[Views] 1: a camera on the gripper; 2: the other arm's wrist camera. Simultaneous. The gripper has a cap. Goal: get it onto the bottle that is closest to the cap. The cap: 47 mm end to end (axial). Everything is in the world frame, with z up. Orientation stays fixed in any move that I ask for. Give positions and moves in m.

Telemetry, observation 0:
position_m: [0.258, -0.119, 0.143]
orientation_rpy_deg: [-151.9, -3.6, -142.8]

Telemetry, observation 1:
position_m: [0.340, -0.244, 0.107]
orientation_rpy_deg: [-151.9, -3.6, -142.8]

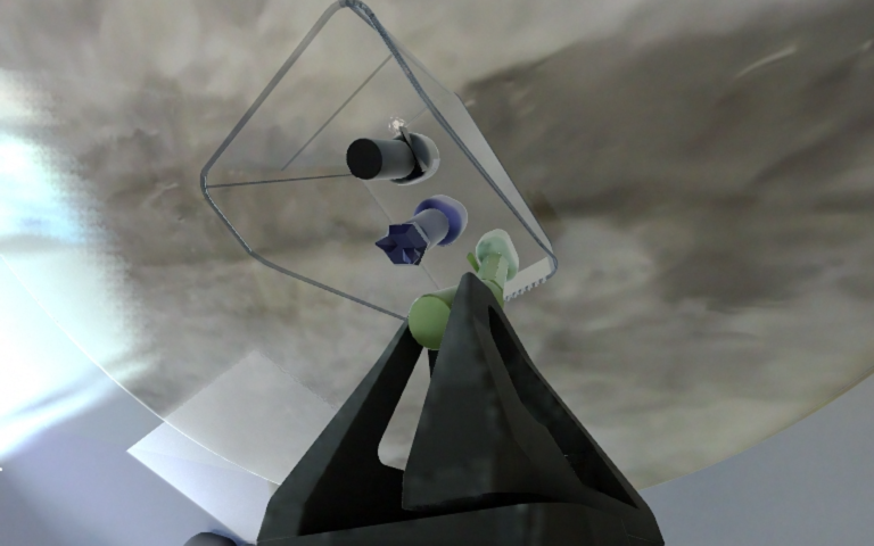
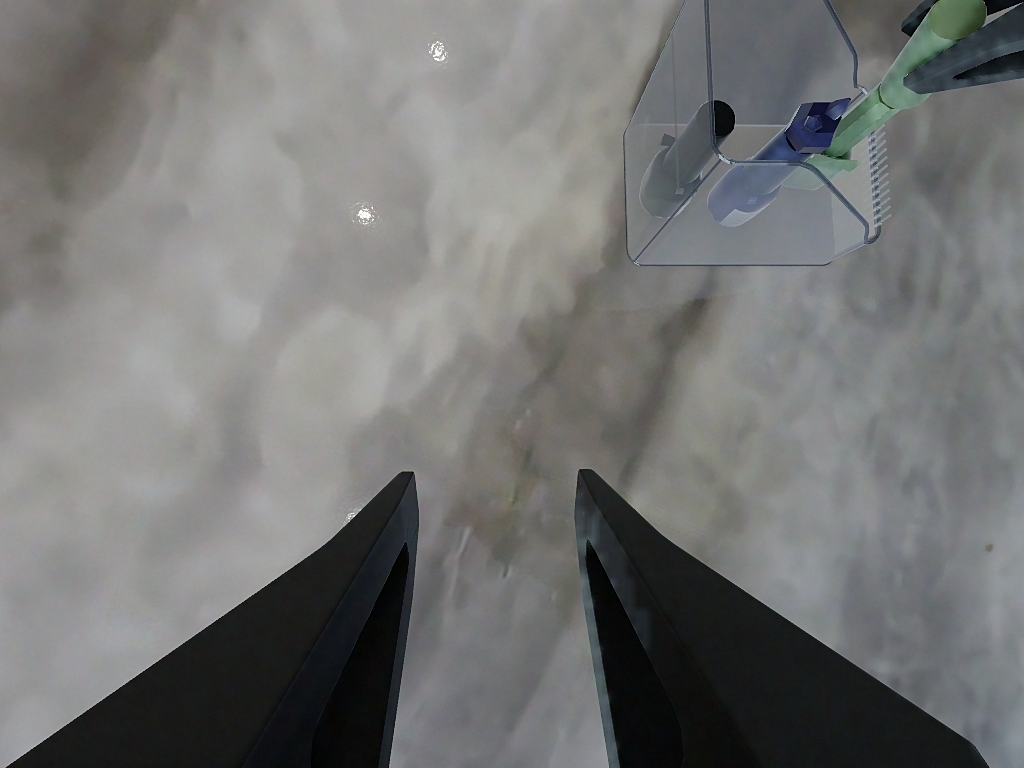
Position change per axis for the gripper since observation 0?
[0.082, -0.125, -0.036]
